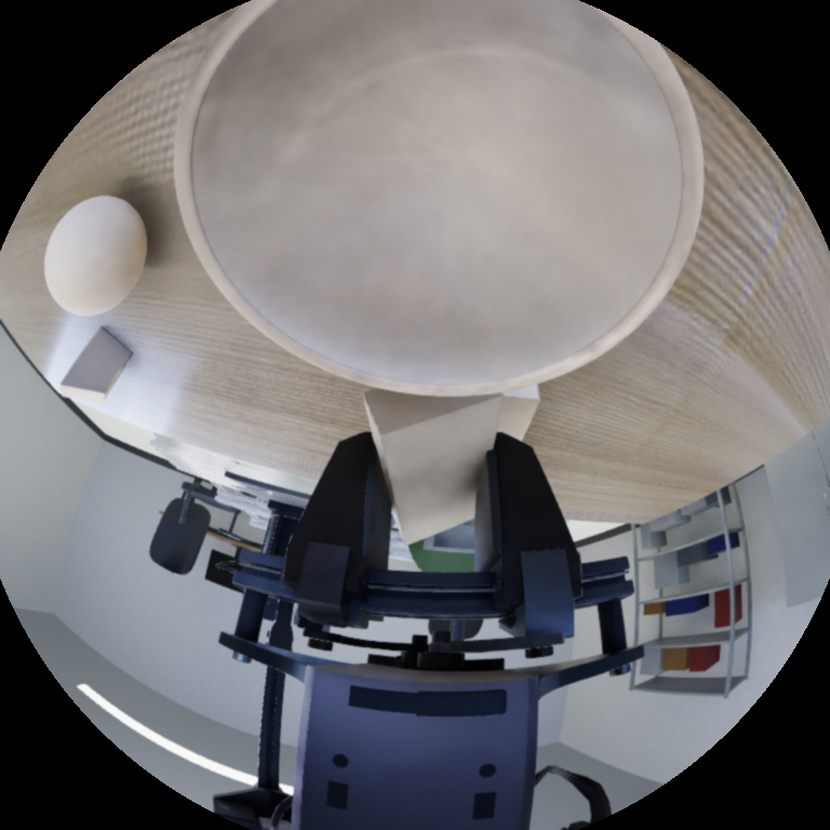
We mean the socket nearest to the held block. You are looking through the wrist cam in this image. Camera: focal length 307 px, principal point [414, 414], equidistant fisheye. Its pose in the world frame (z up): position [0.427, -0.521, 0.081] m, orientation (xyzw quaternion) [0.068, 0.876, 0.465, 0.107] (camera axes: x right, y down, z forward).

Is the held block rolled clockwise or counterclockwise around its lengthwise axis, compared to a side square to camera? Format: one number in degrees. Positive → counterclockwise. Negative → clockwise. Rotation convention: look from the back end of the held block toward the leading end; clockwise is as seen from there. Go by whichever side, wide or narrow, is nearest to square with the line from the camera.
22.5
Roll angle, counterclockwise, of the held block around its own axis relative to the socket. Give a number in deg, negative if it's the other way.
29.8
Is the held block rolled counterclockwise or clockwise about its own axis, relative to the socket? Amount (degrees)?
Counterclockwise, 29.8°
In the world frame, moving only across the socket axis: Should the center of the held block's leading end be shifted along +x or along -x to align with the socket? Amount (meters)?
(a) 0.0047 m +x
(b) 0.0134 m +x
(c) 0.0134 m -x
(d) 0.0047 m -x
c
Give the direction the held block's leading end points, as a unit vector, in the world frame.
[0.13, 0.97, 0.20]
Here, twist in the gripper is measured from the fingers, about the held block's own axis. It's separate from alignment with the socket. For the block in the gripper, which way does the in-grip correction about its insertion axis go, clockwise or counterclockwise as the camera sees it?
clockwise
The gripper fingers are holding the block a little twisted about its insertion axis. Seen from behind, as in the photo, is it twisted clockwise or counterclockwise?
Counterclockwise
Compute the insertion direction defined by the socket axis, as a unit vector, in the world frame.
[0.13, 0.99, 0.00]
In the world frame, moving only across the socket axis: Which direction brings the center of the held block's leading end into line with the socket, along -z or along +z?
-z
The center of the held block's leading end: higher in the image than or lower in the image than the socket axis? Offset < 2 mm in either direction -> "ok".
ok
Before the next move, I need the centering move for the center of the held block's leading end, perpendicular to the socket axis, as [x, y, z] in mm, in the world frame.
[-13.4, 1.8, -2.0]
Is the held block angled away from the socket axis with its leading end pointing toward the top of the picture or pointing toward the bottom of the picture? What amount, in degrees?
Down, 11.6°
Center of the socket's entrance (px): [464, 532]
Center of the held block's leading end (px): [434, 515]
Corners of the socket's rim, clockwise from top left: [434, 514], [497, 518], [495, 550], [431, 546]
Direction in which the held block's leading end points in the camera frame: [0.06, 0.71, 0.70]
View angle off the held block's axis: 26.7°
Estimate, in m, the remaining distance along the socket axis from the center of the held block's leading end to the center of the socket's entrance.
Can't tell exactly from nearly end-on: about 0.0230 to 0.0390 m. A side view would help.
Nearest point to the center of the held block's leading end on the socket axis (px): [470, 513]
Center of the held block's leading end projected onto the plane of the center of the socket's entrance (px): [436, 534]
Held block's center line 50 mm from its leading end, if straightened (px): [428, 458]
